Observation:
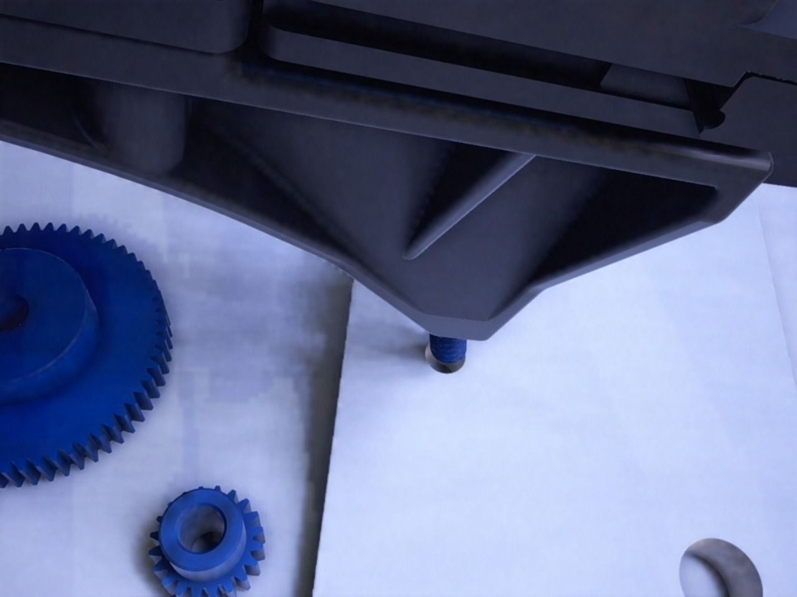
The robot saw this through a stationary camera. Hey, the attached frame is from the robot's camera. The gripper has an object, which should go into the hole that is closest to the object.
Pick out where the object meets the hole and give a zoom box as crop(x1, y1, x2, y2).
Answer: crop(400, 300, 500, 400)
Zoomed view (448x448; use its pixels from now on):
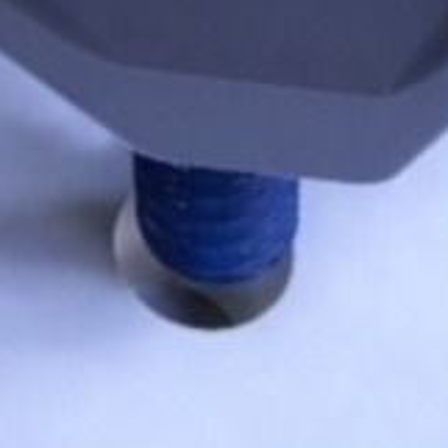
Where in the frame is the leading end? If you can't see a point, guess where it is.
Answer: x=217, y=217
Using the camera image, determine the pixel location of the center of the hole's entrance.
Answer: x=204, y=246
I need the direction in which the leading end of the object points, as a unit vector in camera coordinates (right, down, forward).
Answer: [0.07, 0.51, 0.86]
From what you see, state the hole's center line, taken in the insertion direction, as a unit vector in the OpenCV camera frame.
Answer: [-0.11, 0.51, 0.86]
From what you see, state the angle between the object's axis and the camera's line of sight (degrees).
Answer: 27°
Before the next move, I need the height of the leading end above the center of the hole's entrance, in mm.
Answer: 3.0 mm
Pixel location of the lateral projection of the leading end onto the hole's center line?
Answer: x=214, y=220
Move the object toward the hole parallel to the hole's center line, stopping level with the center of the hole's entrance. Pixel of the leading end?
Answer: x=207, y=243
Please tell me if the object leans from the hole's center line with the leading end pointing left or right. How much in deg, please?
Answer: right, 10°
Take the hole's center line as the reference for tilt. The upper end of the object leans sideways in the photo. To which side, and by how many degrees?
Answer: Left, 10°
